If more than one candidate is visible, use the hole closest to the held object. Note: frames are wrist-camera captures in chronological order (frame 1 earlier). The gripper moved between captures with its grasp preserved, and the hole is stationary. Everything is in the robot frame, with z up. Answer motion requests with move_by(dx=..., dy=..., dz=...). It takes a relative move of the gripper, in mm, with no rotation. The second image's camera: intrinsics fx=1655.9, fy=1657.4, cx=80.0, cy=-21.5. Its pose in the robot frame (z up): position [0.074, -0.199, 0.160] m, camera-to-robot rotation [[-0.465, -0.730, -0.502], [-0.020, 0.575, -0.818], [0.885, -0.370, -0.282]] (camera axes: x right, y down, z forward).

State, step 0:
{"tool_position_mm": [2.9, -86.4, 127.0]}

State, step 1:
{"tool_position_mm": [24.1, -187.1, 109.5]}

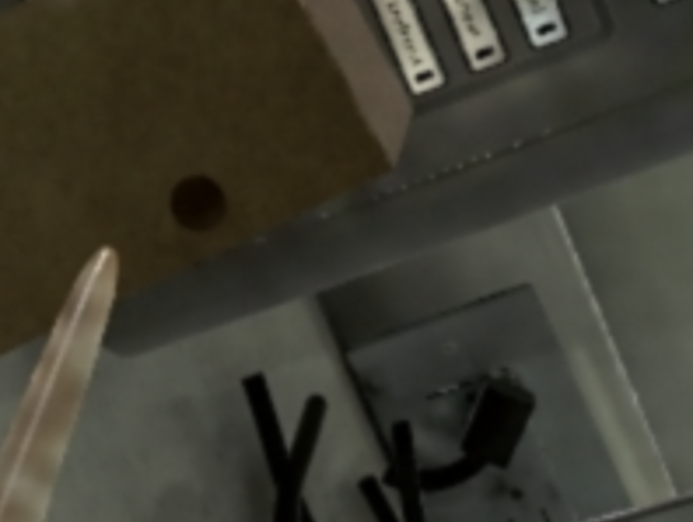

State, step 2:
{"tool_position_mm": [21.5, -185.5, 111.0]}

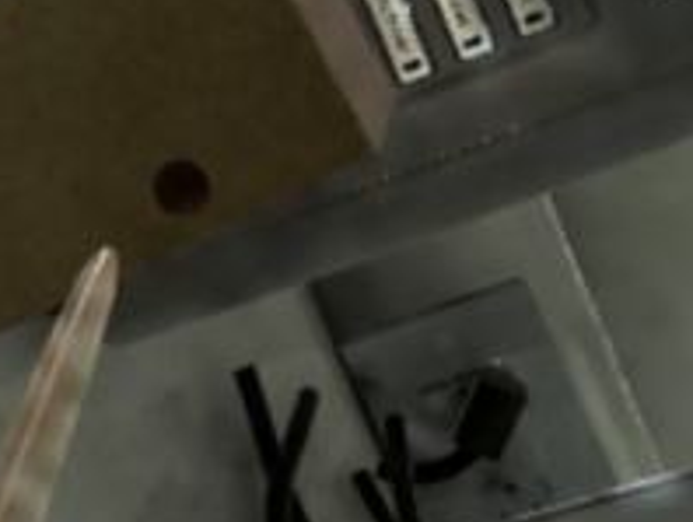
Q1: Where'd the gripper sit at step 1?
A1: [24.1, -187.1, 109.5]
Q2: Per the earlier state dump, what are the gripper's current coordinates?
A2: [21.5, -185.5, 111.0]
